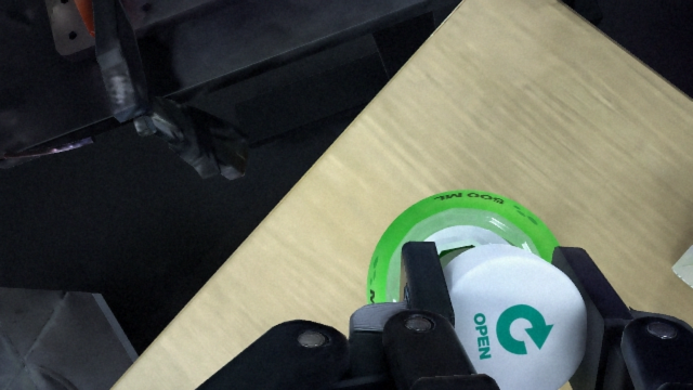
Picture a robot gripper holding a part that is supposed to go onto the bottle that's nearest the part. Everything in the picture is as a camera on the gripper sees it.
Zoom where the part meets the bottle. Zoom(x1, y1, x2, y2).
zoom(330, 90, 630, 390)
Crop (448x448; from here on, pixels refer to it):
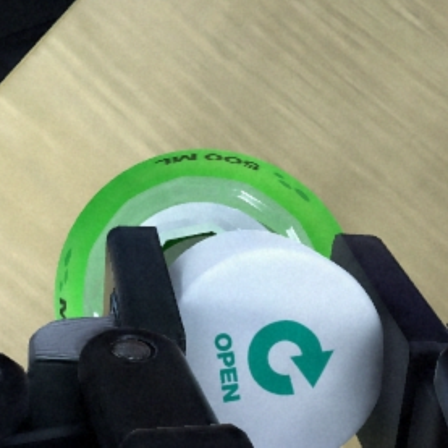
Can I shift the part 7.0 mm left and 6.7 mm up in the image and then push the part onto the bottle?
No. Tilt the part's back end 10° left and 11° up in the image, pivoting on its leading end. Then make that move, and push it straight on.
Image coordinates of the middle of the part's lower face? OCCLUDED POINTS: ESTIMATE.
[246, 328]
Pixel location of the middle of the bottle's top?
[199, 287]
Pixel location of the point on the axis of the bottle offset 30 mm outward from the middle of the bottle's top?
[194, 277]
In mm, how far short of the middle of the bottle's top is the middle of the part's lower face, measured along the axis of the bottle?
Hard to tell from nearly end-on: roughly 6 to 25 mm. A look from the side would settle it.
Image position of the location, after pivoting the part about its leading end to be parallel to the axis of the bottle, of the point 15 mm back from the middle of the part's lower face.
[248, 327]
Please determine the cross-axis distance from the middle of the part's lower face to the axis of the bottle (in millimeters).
9.7
